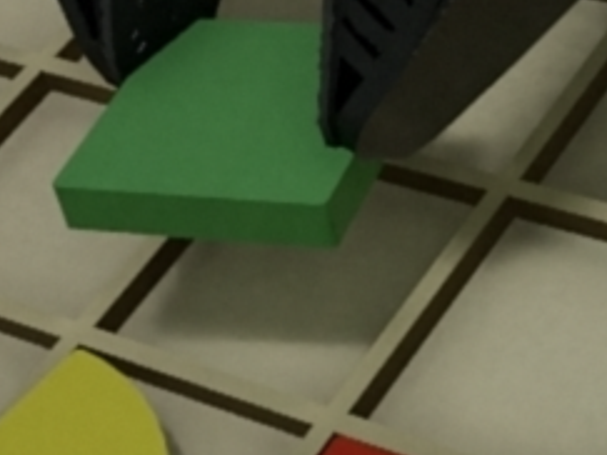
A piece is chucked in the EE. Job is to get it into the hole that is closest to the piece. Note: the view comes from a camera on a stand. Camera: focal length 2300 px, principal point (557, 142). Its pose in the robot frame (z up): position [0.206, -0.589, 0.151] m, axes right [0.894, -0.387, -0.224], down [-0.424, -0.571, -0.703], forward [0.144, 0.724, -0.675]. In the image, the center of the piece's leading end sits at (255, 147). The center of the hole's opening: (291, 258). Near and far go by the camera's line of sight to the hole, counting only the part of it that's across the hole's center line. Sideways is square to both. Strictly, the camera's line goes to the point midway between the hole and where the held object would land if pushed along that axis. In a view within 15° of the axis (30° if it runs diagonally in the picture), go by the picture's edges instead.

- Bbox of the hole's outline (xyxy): [90, 126, 490, 409]
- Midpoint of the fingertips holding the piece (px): (251, 126)
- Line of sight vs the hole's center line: 47°
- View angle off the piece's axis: 56°
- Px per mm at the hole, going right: 10.7
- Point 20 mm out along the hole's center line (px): (222, 107)
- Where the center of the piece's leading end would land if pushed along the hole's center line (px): (296, 241)

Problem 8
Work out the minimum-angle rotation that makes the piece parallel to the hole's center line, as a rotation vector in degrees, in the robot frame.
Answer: [5, -7, 0]

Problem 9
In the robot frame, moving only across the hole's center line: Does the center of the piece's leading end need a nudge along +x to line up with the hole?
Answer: No

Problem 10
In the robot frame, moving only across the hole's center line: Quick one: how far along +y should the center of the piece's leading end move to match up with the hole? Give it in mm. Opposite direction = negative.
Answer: -2

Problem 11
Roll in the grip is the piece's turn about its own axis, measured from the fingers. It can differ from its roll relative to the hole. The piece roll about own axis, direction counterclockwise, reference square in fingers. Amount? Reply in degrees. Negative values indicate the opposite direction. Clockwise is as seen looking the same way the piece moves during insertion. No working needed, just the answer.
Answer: 18

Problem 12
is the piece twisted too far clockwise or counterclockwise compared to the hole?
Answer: counterclockwise

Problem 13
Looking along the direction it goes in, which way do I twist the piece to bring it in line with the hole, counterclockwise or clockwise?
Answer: Twist it 16° clockwise.

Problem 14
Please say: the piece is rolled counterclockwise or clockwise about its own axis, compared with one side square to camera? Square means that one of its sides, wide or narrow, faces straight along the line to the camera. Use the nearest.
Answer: Clockwise

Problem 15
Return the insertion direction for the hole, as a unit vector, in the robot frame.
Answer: [0.00, 0.00, -1.00]

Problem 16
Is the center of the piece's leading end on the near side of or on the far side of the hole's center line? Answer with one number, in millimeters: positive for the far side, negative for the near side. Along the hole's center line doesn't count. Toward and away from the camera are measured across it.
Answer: 2

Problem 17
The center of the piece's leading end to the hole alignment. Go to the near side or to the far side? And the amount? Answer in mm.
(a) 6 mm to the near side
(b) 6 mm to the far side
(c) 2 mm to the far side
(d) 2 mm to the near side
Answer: d

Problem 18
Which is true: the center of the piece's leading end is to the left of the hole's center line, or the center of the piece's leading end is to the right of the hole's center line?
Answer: Right

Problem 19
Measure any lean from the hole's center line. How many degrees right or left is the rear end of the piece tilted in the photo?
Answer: 7° right.

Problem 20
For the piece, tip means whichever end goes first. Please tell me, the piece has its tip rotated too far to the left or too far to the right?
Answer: Too far to the left.

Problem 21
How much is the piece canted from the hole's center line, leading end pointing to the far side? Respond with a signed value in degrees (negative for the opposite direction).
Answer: -5

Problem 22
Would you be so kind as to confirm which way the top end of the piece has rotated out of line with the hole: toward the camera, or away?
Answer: Away
